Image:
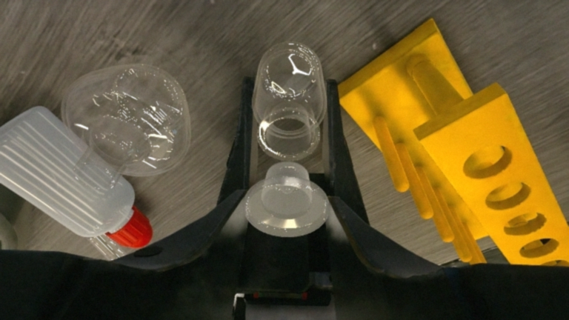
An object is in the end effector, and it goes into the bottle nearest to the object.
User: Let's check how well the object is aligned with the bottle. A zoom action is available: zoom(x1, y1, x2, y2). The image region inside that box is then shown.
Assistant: zoom(220, 90, 360, 230)
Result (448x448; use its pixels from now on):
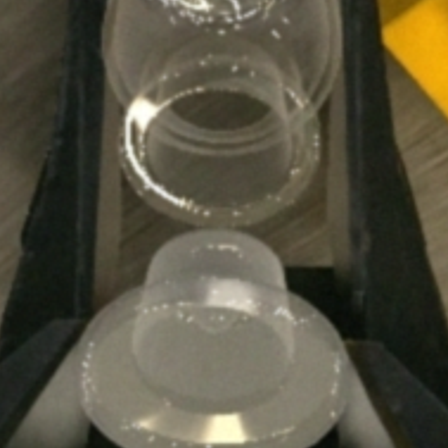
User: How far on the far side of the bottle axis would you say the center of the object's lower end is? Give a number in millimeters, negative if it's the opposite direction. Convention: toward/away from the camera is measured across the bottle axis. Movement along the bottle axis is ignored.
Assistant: +11.3
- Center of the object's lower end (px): (215, 280)
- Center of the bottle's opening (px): (219, 153)
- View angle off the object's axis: 43.3 degrees
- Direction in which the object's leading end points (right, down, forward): [0.04, -0.64, 0.77]
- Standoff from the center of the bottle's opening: 17.7 mm
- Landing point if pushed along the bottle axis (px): (217, 207)
